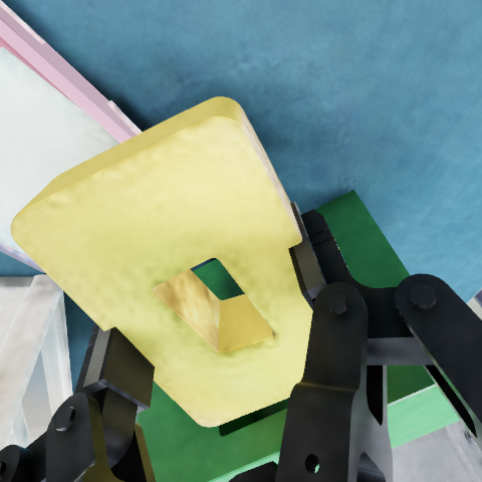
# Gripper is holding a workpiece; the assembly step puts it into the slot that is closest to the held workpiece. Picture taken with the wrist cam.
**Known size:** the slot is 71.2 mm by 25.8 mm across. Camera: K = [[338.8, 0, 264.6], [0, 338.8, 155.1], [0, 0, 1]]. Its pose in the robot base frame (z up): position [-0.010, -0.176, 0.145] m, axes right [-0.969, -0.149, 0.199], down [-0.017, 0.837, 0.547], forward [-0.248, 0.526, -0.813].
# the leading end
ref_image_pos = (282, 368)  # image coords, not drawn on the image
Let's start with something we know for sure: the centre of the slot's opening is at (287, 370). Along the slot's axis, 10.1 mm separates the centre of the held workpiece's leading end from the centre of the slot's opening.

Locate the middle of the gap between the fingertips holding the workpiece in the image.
(215, 260)

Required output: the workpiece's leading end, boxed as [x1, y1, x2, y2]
[216, 314, 361, 430]

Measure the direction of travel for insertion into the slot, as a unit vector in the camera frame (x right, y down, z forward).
[0.44, 0.69, 0.57]

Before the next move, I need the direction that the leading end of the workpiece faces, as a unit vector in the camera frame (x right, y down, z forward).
[0.45, 0.81, 0.39]

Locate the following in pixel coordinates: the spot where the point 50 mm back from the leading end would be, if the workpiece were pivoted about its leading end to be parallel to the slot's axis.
(221, 318)

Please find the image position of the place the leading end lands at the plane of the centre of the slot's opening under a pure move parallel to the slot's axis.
(292, 376)

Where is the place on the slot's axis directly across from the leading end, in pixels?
(277, 363)

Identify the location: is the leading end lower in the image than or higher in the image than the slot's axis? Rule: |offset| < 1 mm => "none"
Lower

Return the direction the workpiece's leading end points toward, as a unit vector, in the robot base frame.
[-0.54, 0.81, 0.21]

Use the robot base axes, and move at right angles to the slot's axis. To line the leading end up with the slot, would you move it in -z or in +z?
-z

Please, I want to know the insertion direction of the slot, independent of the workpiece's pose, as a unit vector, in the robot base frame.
[-0.58, 0.82, 0.00]

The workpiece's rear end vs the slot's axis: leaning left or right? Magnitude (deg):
Left, 1 degree

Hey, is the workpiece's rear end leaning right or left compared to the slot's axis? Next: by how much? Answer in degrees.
Left, 1 degree

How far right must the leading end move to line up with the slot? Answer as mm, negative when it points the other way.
-2.2

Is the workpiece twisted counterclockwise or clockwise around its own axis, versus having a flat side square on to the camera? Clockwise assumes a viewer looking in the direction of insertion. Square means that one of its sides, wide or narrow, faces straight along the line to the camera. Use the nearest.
Clockwise

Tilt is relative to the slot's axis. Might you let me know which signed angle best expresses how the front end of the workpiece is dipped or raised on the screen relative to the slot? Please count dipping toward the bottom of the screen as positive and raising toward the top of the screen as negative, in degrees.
+12°

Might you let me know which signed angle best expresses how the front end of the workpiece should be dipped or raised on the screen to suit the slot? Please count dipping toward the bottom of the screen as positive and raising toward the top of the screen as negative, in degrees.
-12°

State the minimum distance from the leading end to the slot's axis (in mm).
3.3 mm
